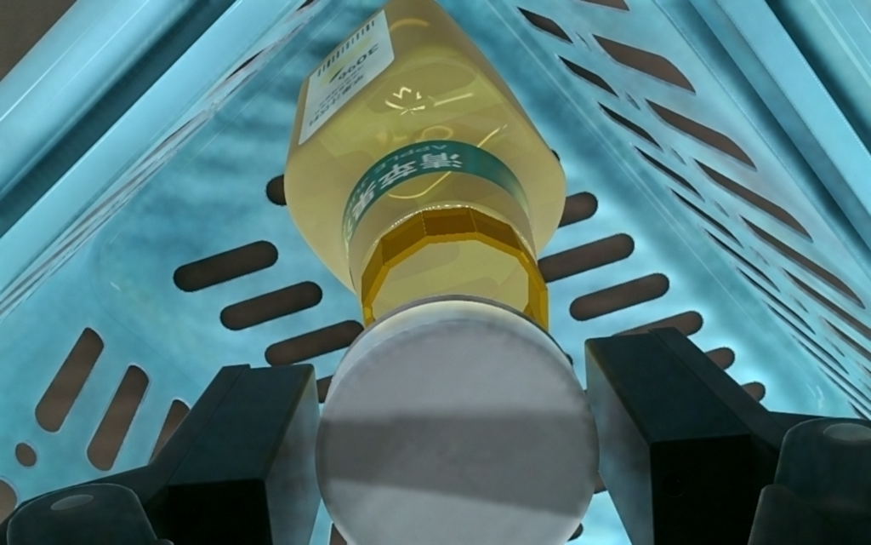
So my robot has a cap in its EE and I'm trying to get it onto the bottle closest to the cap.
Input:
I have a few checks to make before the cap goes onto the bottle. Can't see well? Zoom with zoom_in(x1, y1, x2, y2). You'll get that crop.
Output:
zoom_in(280, 105, 720, 545)
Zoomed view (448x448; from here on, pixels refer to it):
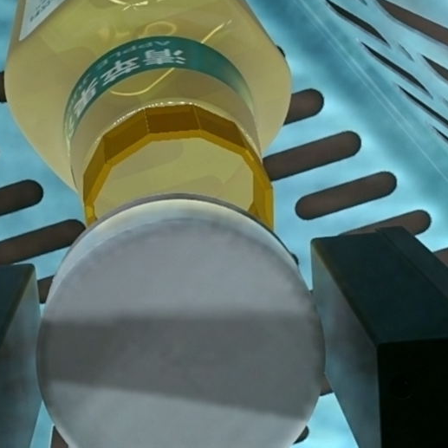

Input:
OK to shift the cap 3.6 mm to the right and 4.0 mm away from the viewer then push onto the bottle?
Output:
No. That move goes the wrong way. Swing the cap's back end 15 degrees away from the viewer, pivoting on its leading end. Move the cap 3.6 mm to the right and 4.0 mm toward the viewer. Then guide it straight on.
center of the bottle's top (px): [180, 219]
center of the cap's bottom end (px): [177, 321]
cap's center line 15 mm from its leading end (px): [180, 358]
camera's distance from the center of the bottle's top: 15.8 cm
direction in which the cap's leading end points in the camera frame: [0.00, -0.16, 0.99]
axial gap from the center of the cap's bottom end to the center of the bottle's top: 24.3 mm
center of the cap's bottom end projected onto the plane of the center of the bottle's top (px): [163, 243]
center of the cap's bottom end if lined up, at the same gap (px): [197, 293]
